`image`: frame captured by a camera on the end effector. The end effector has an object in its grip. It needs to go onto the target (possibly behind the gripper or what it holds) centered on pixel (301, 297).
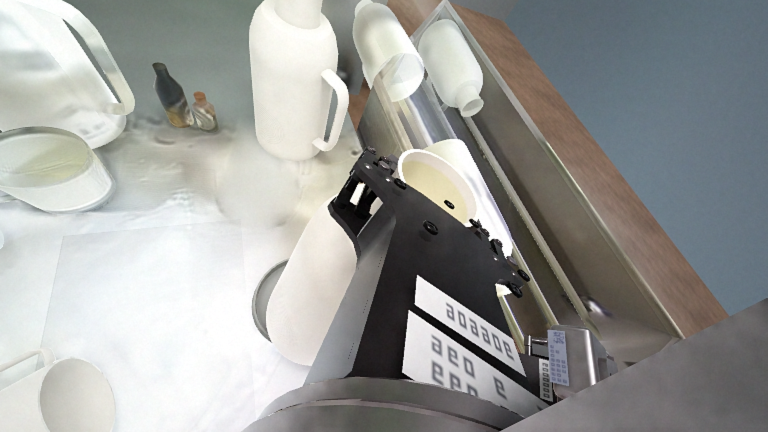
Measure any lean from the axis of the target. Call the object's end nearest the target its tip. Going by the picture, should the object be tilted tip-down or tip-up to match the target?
tip-up
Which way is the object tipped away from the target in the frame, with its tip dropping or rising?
dropping
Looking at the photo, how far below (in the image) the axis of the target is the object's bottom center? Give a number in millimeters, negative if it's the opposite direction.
20.7
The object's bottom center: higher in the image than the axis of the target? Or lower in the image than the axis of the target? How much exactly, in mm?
Lower, 20.7 mm
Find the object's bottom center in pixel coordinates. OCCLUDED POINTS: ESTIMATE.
(317, 311)
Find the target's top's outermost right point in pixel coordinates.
(343, 299)
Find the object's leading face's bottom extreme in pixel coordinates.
(312, 365)
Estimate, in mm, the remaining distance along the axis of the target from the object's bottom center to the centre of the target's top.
Hard to tell from nearly end-on: about 0 to 23 mm. A look from the side would settle it.
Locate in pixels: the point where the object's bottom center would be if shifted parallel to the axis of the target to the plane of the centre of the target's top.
(315, 312)
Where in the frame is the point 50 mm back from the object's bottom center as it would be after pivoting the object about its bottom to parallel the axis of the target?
(322, 306)
